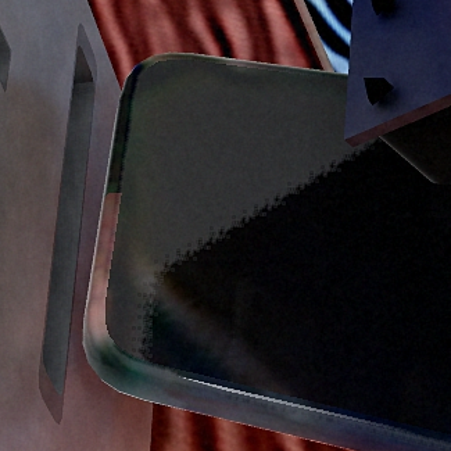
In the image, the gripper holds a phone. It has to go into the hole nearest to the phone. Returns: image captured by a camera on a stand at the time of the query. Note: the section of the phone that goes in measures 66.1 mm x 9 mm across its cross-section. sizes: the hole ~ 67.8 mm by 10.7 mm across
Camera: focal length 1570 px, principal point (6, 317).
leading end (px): (101, 206)
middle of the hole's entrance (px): (70, 209)
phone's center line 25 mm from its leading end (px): (253, 232)
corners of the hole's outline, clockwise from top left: (78, 39), (94, 81), (61, 401), (41, 363)
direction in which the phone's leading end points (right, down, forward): [-0.98, -0.17, 0.01]
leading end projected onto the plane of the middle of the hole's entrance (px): (70, 210)
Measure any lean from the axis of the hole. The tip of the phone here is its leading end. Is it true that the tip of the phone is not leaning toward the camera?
No
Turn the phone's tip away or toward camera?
away
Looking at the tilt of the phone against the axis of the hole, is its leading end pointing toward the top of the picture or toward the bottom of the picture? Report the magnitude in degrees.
17.0 degrees up
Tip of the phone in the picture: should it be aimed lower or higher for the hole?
lower
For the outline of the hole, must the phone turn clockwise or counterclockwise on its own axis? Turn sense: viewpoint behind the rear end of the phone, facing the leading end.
clockwise
